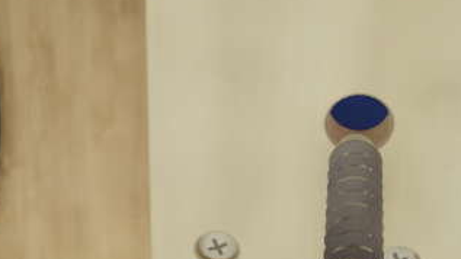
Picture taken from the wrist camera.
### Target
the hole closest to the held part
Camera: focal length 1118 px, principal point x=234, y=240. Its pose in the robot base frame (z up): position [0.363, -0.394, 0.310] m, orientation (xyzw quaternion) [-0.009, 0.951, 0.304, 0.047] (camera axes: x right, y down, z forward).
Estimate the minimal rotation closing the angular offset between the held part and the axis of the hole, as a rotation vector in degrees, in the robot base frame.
[4, 0, 0]
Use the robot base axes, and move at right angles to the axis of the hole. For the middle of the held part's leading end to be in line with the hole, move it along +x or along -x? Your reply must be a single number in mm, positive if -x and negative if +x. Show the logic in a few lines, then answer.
Move right ≈ 0.6 mm, along [-1.00, -0.04, 0.00]
Move to the far side ≈ 7.2 mm, along [-0.04, 1.00, 0.00]
x: 0.6 × -1.0 + 7.2 × -0.04 = -0.9 mm
So: 0.9
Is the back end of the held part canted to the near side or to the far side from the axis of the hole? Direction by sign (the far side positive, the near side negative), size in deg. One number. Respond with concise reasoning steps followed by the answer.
Leading end at x=355, y=147
20 mm back along its center line: x=354, y=220
If it were straight, that would be at x=354, y=212
The difference has a component of 7.8 px to the far side
At about 5.26 px/mm, that's 7.8 / 5.26 = 1.5 mm
Its back end leans asin(1.5 / 20) = 4° that way, so its leading end points to the near side
So: 4
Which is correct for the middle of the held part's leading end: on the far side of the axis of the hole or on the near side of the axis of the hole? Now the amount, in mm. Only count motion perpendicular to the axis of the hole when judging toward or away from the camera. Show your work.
Leading end at x=355, y=147, hole at x=359, y=124
Gap along the axis ≈ 20.6 mm
Pushed straight in, it lands at x=356, y=91
Its miss has a component of 33.7 px to the near side
Scale that way ≈ 4.7 px/mm
Offset = 33.7 / 4.7 = 7.2 mm
So: 7.2 mm to the near side
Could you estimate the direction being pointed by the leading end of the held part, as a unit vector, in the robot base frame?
[0.00, -0.07, -1.00]
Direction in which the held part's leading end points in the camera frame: [0.09, -0.64, 0.77]
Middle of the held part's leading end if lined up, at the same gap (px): x=358, y=182
